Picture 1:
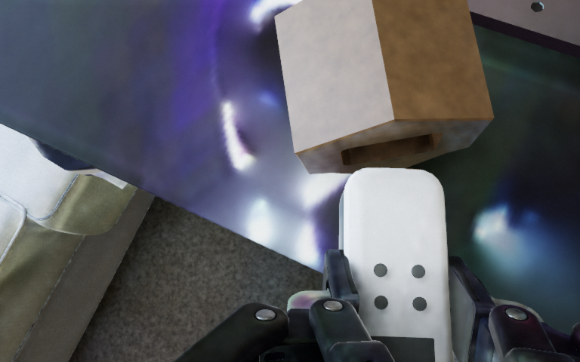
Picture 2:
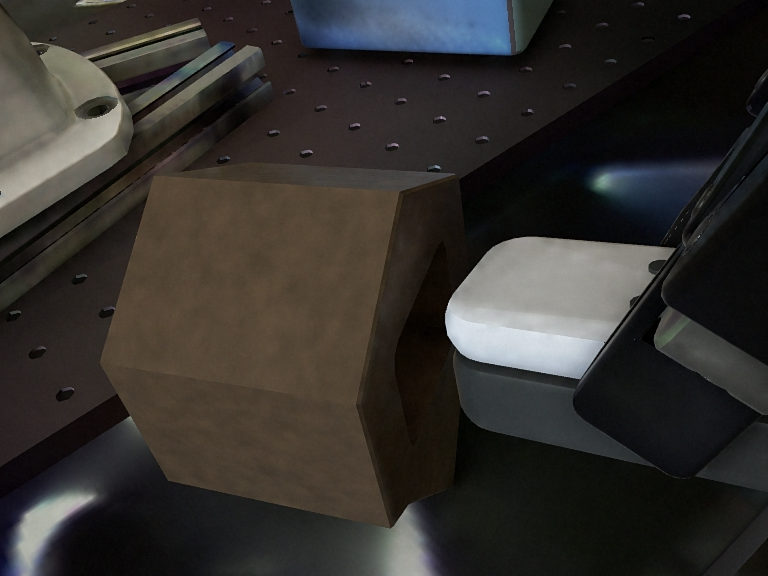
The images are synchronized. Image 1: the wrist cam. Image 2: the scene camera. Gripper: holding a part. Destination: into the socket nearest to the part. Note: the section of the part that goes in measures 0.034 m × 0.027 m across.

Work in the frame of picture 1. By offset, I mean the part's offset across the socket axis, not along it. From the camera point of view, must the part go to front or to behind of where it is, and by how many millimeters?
To behind, 10 mm

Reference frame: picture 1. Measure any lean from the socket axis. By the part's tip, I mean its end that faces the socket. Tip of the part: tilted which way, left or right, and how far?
8° to the right

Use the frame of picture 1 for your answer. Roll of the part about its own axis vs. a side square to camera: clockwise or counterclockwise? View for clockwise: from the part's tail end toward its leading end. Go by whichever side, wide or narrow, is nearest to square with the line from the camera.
clockwise

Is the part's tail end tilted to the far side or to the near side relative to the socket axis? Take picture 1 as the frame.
near side

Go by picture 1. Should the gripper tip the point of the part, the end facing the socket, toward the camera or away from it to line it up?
Toward the camera

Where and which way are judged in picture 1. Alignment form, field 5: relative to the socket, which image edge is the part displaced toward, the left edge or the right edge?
Left edge

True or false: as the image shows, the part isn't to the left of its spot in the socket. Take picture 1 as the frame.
False

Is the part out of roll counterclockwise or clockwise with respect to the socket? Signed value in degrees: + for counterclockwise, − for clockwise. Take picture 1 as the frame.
-9

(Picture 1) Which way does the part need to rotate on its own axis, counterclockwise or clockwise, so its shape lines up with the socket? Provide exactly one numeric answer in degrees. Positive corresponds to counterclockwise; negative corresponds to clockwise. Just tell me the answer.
+9
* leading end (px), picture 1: [388, 176]
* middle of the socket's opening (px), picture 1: [389, 150]
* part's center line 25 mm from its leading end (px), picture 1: [389, 244]
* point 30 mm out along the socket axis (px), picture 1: [403, 226]
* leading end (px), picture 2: [473, 324]
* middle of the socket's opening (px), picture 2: [428, 341]
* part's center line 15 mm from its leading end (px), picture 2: [544, 335]
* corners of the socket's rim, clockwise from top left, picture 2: [443, 232], [456, 329], [412, 453], [391, 356]
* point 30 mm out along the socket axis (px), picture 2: [567, 359]
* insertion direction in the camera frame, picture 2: [-0.94, -0.10, 0.33]
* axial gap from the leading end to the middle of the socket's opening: 12 mm
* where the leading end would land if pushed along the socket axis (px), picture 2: [418, 318]
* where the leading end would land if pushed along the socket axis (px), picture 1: [382, 145]
